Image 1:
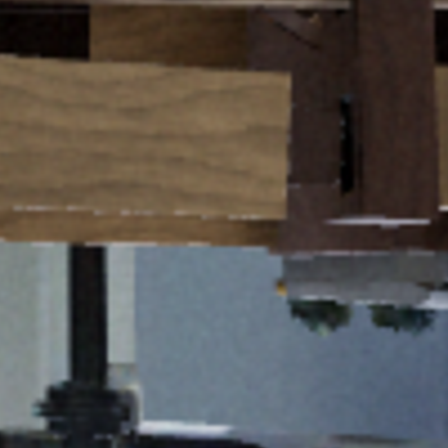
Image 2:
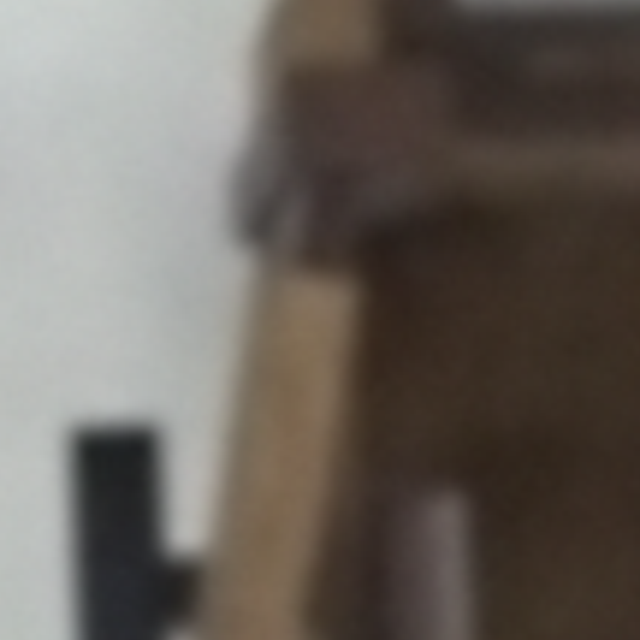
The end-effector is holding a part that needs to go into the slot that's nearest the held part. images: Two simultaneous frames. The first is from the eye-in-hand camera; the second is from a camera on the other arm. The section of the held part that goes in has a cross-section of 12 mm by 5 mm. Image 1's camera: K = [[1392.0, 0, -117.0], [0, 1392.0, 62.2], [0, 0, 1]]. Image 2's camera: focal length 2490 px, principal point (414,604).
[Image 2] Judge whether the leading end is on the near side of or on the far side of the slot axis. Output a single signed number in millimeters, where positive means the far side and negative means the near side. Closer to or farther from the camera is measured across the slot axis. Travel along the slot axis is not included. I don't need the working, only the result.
-1

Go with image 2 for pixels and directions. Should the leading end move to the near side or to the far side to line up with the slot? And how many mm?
1 mm to the far side

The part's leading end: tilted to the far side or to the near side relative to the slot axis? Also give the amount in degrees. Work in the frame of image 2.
1° to the far side

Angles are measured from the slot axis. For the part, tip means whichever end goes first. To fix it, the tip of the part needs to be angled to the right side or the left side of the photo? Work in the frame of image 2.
It needs to be angled to the left side.

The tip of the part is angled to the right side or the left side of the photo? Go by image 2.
It is angled to the right side.

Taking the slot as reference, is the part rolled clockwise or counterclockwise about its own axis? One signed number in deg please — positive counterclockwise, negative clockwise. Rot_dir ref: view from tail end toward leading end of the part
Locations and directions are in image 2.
-6

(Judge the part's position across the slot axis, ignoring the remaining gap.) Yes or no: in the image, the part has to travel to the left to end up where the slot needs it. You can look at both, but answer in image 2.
No

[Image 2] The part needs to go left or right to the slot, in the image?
Right

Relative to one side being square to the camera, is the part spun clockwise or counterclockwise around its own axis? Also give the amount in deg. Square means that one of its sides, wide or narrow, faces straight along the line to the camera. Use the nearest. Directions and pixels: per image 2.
Unclear from this view: probably between 28° clockwise and 0°. A closer look or another angle would help.
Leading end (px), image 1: (337,148)
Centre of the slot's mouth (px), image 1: (345,145)
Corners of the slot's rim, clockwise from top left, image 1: (339,101), (350,96), (352,190), (341,192)
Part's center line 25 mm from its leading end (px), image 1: (185,140)
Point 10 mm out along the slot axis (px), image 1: (281,143)
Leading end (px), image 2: (317,194)
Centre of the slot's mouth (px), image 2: (336,176)
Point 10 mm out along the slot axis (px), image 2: (341,260)
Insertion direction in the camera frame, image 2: [-0.05, -0.99, -0.09]
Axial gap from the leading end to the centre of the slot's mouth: 2 mm
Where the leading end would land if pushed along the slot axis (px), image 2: (316,176)
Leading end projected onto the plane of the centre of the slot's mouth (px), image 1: (350,148)

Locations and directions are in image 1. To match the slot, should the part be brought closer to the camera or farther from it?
Farther

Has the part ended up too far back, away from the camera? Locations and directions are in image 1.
No
